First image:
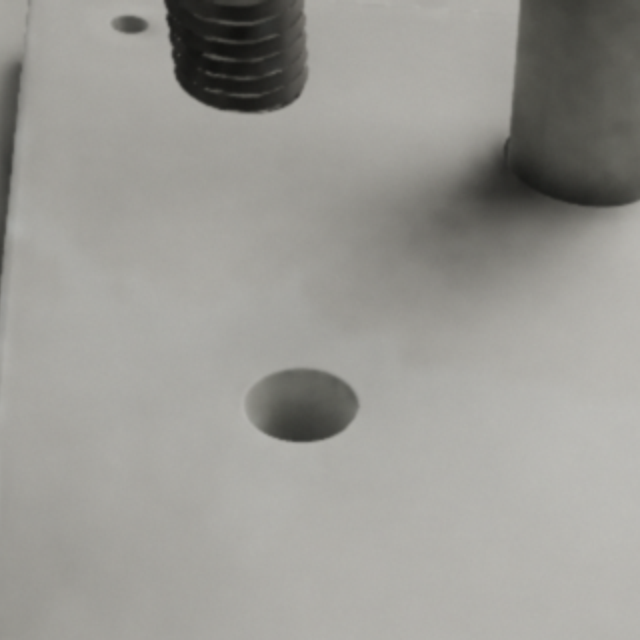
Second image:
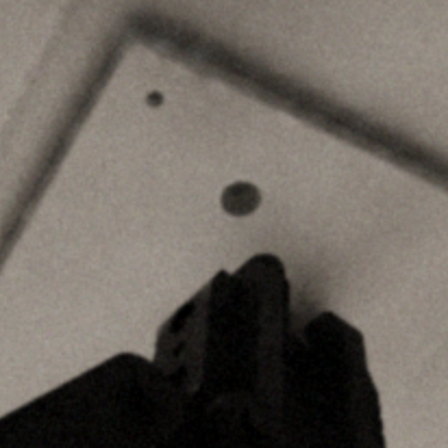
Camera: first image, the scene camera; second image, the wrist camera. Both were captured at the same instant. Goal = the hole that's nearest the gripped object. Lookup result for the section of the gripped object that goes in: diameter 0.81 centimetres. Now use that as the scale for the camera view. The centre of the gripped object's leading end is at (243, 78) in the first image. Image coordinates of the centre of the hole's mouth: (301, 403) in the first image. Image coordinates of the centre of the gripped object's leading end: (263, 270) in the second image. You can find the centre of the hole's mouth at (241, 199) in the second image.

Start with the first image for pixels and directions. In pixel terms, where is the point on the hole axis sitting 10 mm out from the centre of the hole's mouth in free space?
(295, 309)
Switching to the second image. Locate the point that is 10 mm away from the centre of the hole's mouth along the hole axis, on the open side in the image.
(247, 224)
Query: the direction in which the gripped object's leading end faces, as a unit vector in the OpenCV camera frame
[0.00, -0.41, 0.91]
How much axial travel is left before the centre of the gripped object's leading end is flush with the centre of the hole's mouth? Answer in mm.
30 mm
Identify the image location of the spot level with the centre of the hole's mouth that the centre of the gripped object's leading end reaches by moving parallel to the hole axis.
(243, 190)
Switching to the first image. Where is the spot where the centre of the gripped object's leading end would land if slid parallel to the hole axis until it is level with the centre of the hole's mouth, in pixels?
(273, 411)
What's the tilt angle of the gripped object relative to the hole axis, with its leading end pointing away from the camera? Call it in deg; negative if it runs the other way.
7
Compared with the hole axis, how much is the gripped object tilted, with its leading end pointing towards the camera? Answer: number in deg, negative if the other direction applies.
-7
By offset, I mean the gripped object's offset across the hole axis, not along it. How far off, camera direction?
1 mm too close to the camera.
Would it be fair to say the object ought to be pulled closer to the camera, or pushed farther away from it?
pushed
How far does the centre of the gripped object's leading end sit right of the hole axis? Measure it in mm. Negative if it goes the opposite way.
-2
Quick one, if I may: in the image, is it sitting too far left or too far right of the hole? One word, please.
left
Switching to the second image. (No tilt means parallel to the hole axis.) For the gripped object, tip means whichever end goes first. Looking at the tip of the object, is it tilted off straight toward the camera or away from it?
Away
